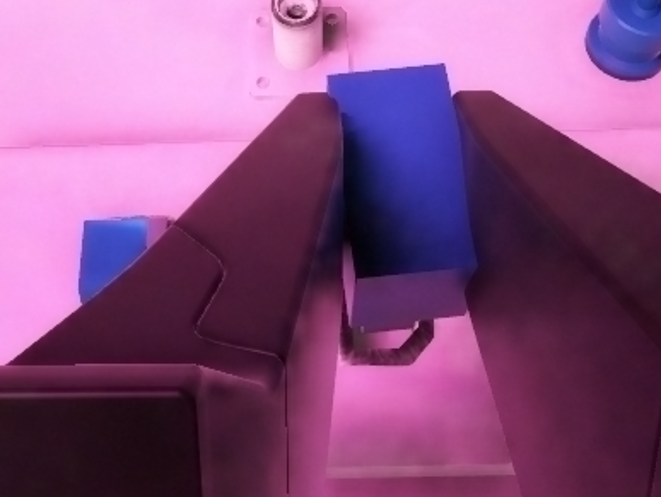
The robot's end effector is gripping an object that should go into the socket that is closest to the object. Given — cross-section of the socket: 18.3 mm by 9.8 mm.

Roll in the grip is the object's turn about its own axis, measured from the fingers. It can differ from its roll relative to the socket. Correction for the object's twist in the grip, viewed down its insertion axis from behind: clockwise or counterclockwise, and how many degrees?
Clockwise 6°
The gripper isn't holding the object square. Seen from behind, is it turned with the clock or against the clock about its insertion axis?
It's turned against the clock.
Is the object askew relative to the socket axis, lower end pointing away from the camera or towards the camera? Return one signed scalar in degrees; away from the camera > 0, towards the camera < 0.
0
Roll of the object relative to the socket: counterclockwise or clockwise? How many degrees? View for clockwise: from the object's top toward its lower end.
5° counterclockwise
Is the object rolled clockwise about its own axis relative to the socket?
no
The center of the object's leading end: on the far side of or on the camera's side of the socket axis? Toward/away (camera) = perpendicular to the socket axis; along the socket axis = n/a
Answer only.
camera's side
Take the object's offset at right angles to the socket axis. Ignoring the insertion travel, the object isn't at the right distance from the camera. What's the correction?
Move it farther from the camera.
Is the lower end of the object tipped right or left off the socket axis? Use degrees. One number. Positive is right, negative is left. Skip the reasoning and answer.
-1
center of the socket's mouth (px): x=383, y=286
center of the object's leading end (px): x=385, y=259
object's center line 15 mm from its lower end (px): x=394, y=210
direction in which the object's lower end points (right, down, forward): [0.03, 0.52, 0.85]
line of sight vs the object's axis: 20°
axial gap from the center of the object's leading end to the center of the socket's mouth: 33.8 mm
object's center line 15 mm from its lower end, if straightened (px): x=392, y=211
